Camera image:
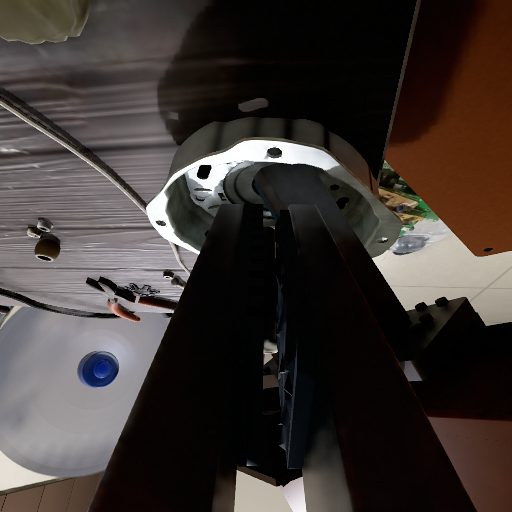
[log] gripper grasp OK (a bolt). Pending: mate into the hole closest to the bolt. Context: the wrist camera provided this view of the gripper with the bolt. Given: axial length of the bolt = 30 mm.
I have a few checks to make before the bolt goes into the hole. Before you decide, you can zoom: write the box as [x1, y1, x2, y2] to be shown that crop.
[130, 80, 430, 380]
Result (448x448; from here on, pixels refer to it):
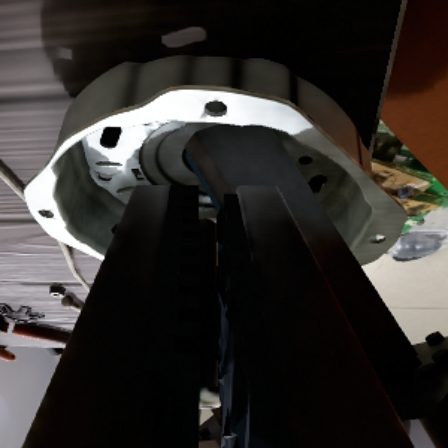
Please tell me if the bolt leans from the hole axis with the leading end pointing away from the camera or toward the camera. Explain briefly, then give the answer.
Leading end at (204, 222)
30 mm back along its center line: (203, 406)
If it were straight, that would be at (187, 403)
The difference has a component of 2.7 px away from the camera
At about 1.14 px/mm, that's 2.7 / 1.14 = 2.4 mm
Its rear end leans asin(2.4 / 30) = 5° that way, so its leading end points toward the camera
So: toward
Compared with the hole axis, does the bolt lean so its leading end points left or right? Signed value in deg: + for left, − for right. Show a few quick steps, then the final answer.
Leading end at (204, 222)
30 mm back along its center line: (203, 406)
If it were straight, that would be at (187, 403)
The difference has a component of 16.4 px right
At about 6.85 px/mm, that's 16.4 / 6.85 = 2.4 mm
Its rear end leans asin(2.4 / 30) = 5° that way, so its leading end points left
So: 5
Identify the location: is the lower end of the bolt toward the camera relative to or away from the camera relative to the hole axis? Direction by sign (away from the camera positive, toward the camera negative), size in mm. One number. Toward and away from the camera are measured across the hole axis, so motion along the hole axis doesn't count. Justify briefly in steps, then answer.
Leading end at (204, 222), hole at (215, 109)
Gap along the axis ≈ 26.5 mm
Pushed straight in, it lands at (215, 102)
Its miss has a component of 7.0 px toward the camera
Scale that way ≈ 3.67 px/mm
Offset = 7.0 / 3.67 = 1.9 mm
So: -1.9
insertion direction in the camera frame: [0.09, -0.90, 0.42]
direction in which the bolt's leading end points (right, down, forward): [0.01, -0.94, 0.35]
